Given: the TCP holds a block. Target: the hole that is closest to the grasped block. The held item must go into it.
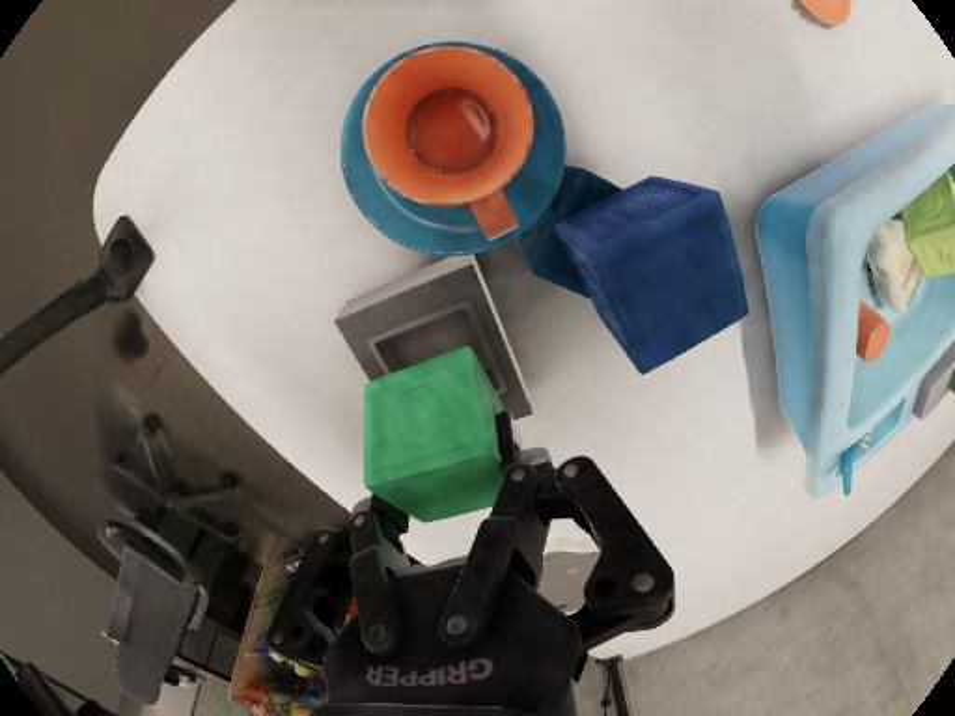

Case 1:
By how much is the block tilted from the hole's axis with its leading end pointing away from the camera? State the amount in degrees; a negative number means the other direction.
-15.9

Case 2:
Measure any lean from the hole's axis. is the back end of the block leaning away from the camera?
yes

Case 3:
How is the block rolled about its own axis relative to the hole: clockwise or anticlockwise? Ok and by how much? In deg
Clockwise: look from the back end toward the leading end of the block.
0.1 degrees anticlockwise

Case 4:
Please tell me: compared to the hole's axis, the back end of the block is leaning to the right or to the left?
Right

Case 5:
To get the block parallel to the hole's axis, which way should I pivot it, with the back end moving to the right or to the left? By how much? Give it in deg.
8.8 degrees left

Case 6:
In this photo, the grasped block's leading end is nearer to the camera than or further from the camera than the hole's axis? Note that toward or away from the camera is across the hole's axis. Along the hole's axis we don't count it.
Nearer

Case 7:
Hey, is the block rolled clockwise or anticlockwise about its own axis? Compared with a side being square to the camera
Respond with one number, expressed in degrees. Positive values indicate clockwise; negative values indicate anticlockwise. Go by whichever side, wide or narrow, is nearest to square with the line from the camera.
-20.1

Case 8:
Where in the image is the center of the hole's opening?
[439, 366]

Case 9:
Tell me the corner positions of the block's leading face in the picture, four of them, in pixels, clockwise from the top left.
[363, 382], [469, 343], [504, 406], [414, 435]

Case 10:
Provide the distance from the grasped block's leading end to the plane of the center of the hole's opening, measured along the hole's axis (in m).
0.0339

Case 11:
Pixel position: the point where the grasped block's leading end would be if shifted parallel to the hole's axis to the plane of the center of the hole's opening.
[441, 361]
